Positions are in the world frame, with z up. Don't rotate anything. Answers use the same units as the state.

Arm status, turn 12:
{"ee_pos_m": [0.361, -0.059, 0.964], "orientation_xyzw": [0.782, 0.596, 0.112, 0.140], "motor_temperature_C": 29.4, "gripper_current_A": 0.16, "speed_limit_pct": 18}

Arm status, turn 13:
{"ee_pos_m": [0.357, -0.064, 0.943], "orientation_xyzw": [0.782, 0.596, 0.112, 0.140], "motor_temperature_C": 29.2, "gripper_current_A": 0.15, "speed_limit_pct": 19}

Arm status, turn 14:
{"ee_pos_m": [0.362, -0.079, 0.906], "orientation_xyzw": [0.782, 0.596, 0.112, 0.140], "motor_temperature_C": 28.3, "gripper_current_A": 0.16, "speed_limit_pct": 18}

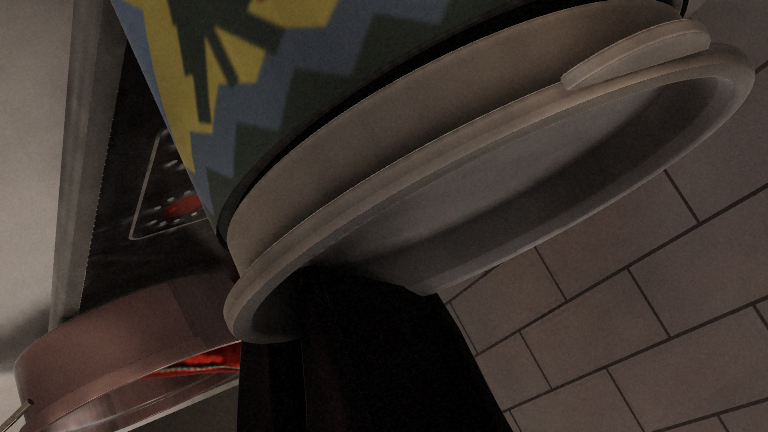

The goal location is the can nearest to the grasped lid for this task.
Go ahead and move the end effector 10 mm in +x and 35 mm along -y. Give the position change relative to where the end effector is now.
[0.010, -0.035, 0.000]
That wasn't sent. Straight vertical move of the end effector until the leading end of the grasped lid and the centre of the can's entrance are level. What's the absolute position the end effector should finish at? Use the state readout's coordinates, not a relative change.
[0.362, -0.079, 0.903]
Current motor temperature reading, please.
28.3 C
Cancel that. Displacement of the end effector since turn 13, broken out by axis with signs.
[0.005, -0.015, -0.037]
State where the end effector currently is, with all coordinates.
[0.362, -0.079, 0.906]
